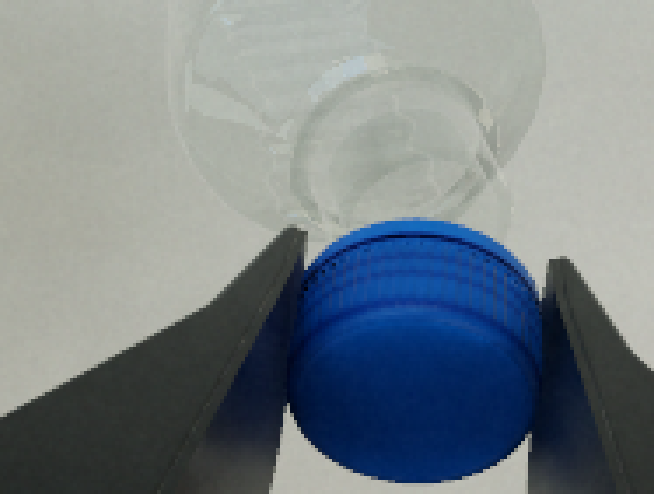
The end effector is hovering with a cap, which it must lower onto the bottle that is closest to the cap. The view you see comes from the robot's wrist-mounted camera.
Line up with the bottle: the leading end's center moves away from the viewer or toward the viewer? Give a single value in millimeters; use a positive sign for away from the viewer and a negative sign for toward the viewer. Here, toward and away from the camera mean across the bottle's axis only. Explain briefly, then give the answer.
Leading end at [418, 315], bottle at [423, 226]
Gap along the axis ≈ 18.0 mm
Pushed straight on, it lands at [385, 230]
Its miss has a component of 10.6 px toward the viewer
Scale that way ≈ 5.38 px/mm
Offset = 10.6 / 5.38 = 2.0 mm
Answer: 2.0
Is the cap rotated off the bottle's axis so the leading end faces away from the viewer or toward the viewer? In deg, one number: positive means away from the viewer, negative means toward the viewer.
6
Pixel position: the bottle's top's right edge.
[511, 190]
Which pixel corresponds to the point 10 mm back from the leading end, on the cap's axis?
[415, 369]
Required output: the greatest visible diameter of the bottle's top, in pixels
188 px
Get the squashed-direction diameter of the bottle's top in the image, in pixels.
140 px
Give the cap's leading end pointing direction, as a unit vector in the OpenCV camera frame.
[0.06, -0.52, 0.85]
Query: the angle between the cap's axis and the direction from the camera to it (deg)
42 degrees
